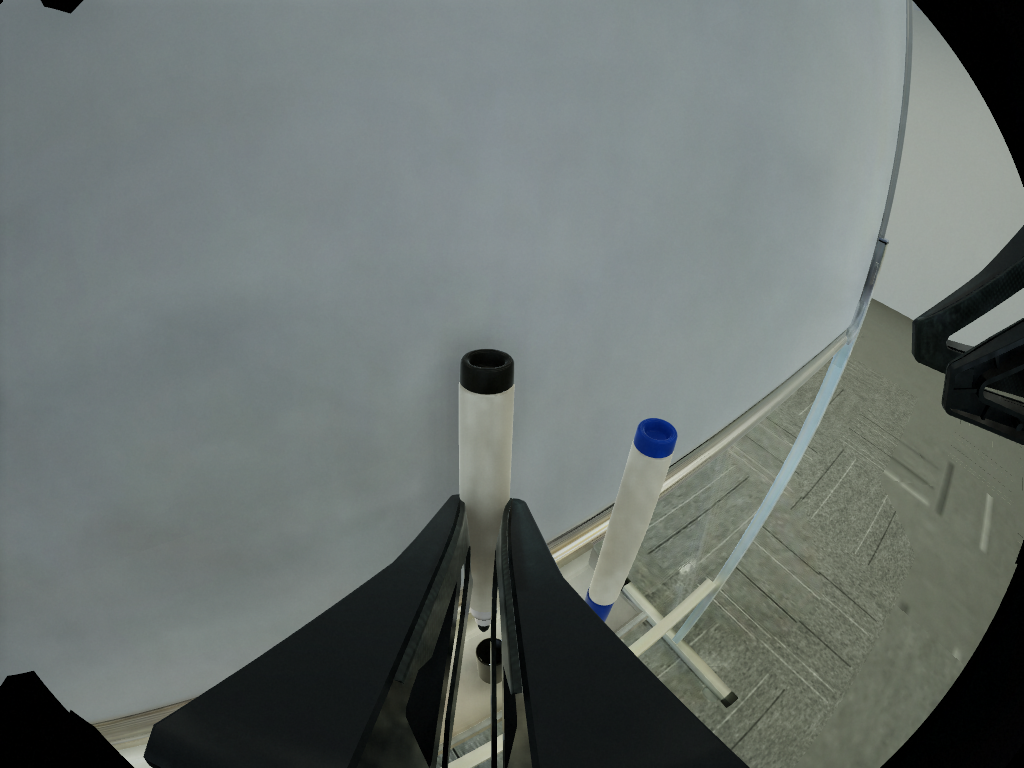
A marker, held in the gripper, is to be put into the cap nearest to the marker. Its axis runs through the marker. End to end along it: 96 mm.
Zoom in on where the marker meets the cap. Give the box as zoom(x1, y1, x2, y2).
zoom(430, 600, 540, 710)
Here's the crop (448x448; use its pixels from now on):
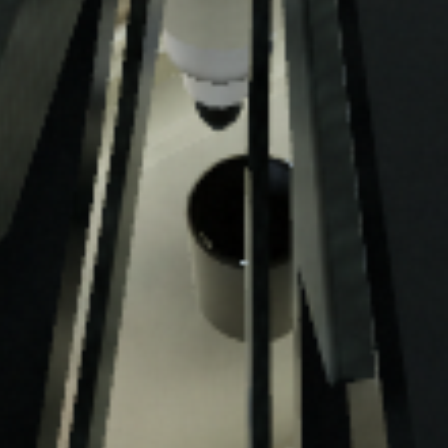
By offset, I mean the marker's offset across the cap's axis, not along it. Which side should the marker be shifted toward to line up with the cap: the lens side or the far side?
the lens side
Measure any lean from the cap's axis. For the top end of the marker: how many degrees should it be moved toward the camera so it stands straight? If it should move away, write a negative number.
+6°
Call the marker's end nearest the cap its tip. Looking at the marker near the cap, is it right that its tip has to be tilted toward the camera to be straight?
No
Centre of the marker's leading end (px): [219, 123]
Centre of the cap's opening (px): [253, 209]
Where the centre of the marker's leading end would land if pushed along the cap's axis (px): [219, 135]
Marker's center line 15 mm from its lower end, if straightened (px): [217, 45]
